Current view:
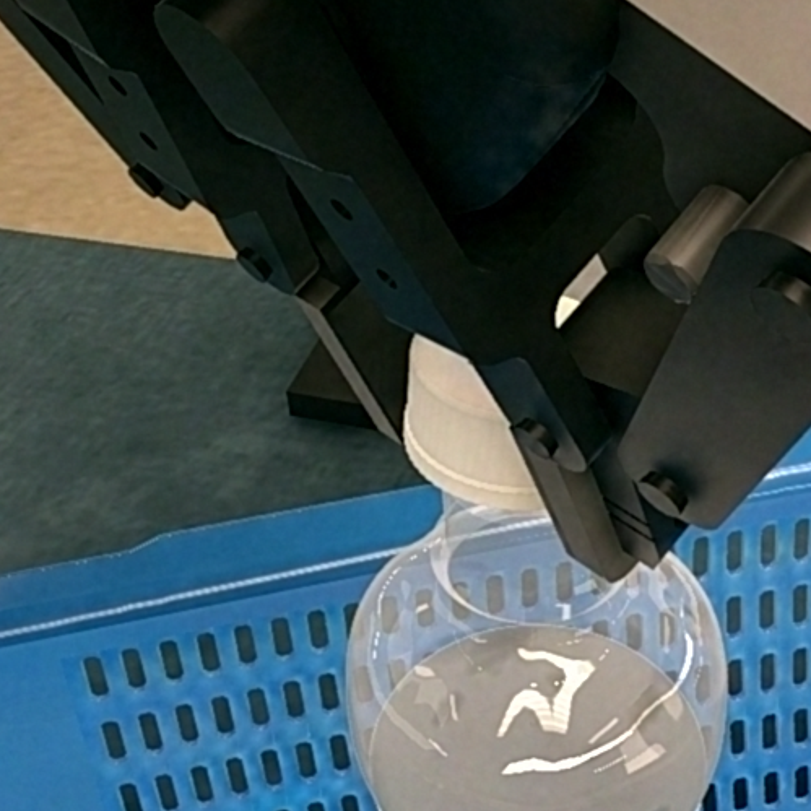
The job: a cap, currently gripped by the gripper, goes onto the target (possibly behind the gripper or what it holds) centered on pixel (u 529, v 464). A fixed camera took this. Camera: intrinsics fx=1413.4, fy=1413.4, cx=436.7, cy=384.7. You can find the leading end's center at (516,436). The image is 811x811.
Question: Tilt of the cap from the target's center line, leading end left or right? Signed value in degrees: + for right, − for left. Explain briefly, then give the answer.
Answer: Leading end at (516,436)
10 mm back along its center line: (520,377)
If it were straight, that would be at (514,378)
The difference has a component of 5.7 px right
At about 7.63 px/mm, that's 5.7 / 7.63 = 0.7 mm
Its rear end leans asin(0.7 / 10) = 4° that way, so its leading end points left
Answer: -4

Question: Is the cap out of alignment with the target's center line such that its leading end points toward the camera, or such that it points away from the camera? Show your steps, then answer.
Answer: Leading end at (516,436)
10 mm back along its center line: (520,377)
If it were straight, that would be at (514,378)
The difference has a component of 1.9 px away from the camera
At about 4.77 px/mm, that's 1.9 / 4.77 = 0.4 mm
Its rear end leans asin(0.4 / 10) = 2° that way, so its leading end points toward the camera
Answer: toward

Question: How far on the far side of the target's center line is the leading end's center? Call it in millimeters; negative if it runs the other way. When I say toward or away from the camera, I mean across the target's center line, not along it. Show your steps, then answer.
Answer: Leading end at (516,436), target at (529,464)
Gap along the axis ≈ 6.9 mm
Pushed straight on, it lands at (517,473)
Its miss has a component of 8.8 px toward the camera
Scale that way ≈ 4.86 px/mm
Offset = 8.8 / 4.86 = 1.8 mm
Answer: -1.8

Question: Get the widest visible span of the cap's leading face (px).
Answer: 225

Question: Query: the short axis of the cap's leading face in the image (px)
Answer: 141

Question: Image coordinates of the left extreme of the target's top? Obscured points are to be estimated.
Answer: (440,466)

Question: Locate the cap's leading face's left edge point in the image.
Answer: (403,432)

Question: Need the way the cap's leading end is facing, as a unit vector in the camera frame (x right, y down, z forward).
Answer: [-0.02, 0.80, 0.60]

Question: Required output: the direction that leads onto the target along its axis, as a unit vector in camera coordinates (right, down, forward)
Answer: [0.06, 0.78, 0.63]

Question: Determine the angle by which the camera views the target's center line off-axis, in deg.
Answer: 48

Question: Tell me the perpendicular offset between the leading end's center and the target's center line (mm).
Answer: 2.5
